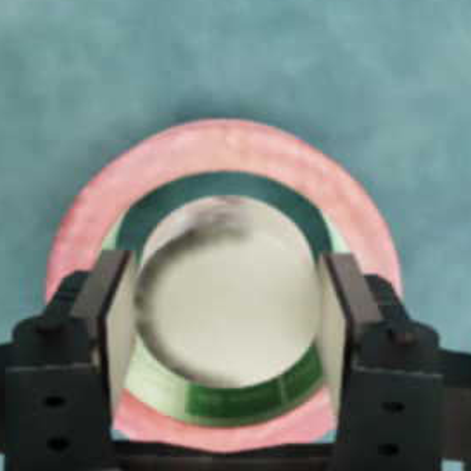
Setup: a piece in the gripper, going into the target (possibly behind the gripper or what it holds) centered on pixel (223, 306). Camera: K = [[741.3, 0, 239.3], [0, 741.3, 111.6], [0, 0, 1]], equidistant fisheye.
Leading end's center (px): (227, 274)
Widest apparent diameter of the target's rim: 273 px
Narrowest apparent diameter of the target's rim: 258 px
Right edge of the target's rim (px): (360, 303)
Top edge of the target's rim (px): (223, 169)
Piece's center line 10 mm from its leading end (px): (226, 295)
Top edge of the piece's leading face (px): (226, 193)
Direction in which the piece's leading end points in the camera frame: [-0.01, -0.25, 0.97]
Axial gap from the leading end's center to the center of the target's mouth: 27.9 mm
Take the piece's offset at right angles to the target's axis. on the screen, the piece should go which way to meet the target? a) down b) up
a
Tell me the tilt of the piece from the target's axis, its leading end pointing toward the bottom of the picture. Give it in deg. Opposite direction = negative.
-13
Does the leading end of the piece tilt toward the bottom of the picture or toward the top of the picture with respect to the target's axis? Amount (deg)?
13 degrees up
